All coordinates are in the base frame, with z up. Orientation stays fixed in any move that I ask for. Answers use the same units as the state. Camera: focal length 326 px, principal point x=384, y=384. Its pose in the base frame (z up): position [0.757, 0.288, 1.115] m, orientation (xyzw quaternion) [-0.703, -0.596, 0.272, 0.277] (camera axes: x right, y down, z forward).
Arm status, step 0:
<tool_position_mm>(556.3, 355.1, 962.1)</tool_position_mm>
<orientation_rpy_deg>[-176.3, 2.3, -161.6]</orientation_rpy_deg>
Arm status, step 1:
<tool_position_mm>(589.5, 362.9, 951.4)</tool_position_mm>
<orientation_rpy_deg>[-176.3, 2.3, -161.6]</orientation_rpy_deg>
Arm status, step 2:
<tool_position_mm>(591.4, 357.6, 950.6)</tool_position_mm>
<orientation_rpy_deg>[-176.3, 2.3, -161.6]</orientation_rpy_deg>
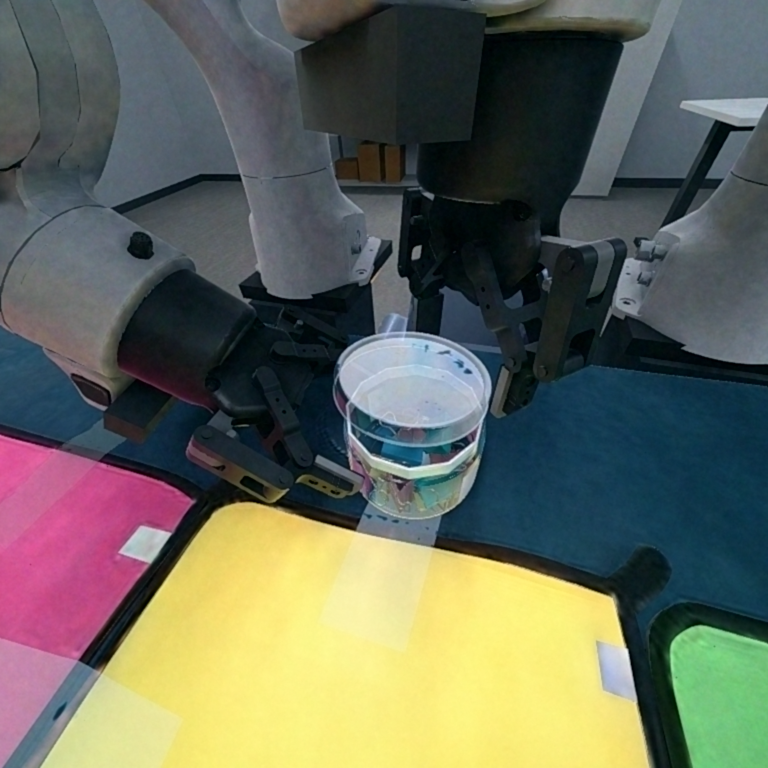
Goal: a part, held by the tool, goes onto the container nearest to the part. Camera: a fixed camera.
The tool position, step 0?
(556.3, 355.1, 962.1)

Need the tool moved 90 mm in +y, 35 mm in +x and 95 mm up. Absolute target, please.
(626.4, 447.6, 1045.6)

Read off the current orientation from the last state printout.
[-176.3, 2.3, -161.6]
